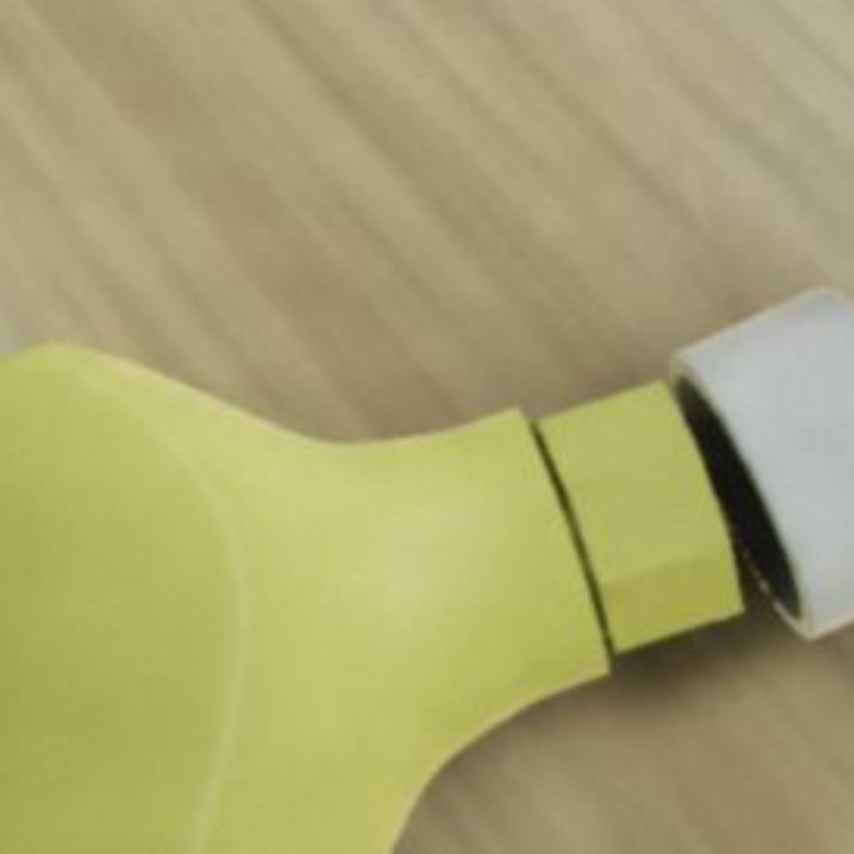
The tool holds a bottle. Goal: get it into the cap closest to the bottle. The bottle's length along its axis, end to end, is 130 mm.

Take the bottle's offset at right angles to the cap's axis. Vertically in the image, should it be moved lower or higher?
Lower
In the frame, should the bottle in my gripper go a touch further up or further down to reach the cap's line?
down
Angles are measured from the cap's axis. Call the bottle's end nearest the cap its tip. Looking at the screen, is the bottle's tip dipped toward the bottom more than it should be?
Yes
